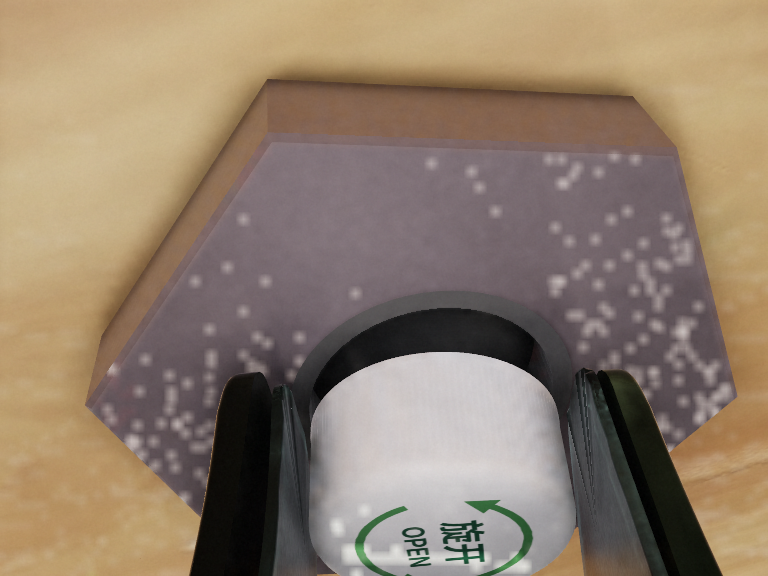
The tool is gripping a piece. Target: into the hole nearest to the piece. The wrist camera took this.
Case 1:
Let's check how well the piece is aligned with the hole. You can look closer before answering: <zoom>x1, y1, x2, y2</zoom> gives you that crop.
<zoom>270, 136, 710, 576</zoom>
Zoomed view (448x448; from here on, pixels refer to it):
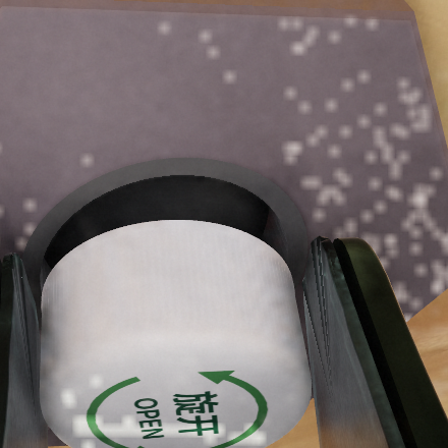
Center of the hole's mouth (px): x=165, y=272
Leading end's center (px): x=167, y=300
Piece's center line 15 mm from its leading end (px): x=176, y=415
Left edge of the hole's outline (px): x=43, y=299
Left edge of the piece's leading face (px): x=45, y=314
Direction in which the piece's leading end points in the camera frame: [-0.03, -0.71, 0.70]
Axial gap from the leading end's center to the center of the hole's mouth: 5 mm
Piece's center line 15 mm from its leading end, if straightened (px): x=190, y=404
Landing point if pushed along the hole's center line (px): x=160, y=272
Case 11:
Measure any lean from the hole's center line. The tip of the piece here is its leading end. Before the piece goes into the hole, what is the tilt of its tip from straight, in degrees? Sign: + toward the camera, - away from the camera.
+7°
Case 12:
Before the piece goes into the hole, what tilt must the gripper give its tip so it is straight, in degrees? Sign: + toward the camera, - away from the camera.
-7°
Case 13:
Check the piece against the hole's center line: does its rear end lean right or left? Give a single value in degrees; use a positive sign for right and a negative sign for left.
-7
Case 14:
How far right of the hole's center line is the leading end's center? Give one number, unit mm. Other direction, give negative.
-1
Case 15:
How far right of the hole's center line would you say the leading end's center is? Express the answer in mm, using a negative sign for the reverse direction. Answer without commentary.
-1
